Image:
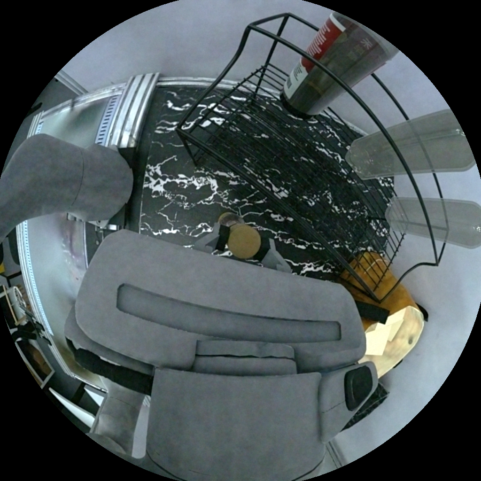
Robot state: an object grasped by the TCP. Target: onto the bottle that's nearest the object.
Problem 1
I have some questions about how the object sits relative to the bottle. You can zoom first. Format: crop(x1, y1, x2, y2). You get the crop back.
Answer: crop(180, 180, 280, 280)
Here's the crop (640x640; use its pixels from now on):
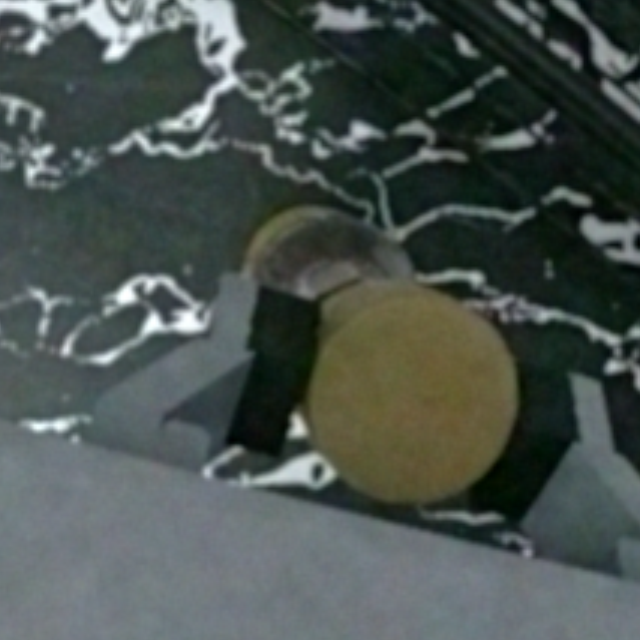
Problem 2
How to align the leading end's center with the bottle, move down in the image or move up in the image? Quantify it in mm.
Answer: Up, 2.3 mm
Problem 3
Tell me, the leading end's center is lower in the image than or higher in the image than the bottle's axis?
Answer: Lower
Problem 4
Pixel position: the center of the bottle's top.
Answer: (356, 336)
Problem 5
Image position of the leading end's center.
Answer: (382, 373)
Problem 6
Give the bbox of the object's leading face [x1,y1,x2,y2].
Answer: [288, 279, 473, 465]
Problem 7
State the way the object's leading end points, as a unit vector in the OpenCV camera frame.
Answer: [-0.17, -0.15, 0.97]
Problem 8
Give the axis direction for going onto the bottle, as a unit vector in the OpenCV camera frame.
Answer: [-0.12, -0.18, 0.98]
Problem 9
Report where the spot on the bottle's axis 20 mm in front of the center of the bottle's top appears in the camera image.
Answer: (367, 353)
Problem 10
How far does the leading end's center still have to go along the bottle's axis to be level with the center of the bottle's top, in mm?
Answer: Hard to tell when looking along the axis: about 23 to 43 mm. A side view would settle it.
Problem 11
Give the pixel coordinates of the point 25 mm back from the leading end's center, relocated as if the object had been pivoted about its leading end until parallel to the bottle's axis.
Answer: (404, 405)
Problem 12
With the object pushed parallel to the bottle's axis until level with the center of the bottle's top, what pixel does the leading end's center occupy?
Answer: (365, 348)
